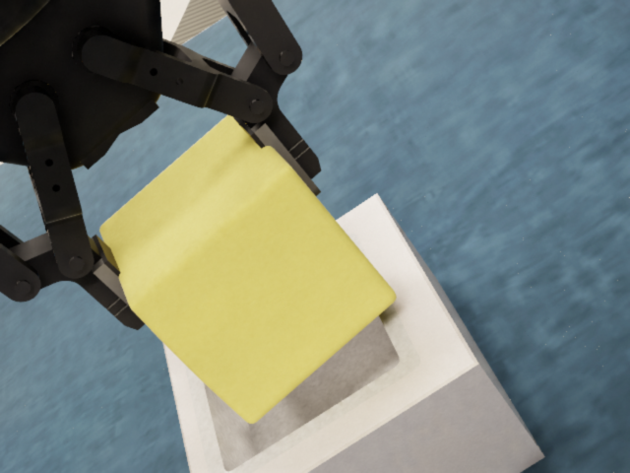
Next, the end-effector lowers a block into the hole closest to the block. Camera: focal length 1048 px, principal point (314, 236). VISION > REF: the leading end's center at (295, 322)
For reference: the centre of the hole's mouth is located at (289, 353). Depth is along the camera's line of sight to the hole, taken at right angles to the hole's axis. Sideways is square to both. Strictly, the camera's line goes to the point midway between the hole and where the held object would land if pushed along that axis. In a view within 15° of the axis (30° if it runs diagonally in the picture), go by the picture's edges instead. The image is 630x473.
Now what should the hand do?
Tilt the block's back end 2° right and 5° towards the camera, pivoting on its leading end. Roll it 10° clockwise, as seen from its back end. Shift the block 1.0 cm left and 0.6 cm towards the camera. Then guide it straight in.

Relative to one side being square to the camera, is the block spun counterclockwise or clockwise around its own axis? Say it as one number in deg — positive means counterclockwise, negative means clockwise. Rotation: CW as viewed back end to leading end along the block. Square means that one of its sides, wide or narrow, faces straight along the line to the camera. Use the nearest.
-4
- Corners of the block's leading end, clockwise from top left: (205, 341), (332, 229), (400, 299), (253, 429)
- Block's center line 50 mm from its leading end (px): (216, 237)
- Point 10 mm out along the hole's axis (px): (275, 338)
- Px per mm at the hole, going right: 2.6
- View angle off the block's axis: 57°
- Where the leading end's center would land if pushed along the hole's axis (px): (302, 329)
